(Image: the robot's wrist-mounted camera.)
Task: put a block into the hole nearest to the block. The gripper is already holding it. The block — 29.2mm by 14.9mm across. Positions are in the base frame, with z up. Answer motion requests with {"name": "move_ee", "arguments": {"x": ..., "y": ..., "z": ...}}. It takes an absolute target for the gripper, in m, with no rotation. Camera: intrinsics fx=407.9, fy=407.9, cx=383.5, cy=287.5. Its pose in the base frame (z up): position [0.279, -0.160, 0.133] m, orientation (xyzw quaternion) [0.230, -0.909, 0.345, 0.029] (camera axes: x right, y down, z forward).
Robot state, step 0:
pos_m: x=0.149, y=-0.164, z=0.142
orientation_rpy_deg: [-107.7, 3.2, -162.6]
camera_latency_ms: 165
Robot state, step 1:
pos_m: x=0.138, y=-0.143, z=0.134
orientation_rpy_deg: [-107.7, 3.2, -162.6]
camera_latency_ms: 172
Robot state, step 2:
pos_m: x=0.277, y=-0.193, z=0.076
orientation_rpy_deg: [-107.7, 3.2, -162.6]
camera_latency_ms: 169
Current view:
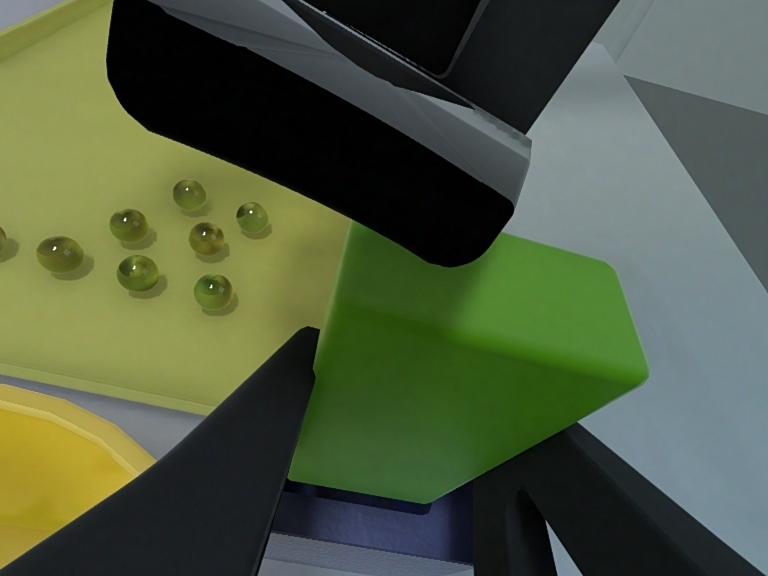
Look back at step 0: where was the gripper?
x=0.149, y=-0.164, z=0.142

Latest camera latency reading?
169 ms

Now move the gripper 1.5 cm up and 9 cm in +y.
{"name": "move_ee", "arguments": {"x": 0.277, "y": -0.103, "z": 0.091}}

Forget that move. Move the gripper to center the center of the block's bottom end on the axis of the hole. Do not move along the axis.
{"name": "move_ee", "arguments": {"x": 0.277, "y": -0.193, "z": 0.076}}
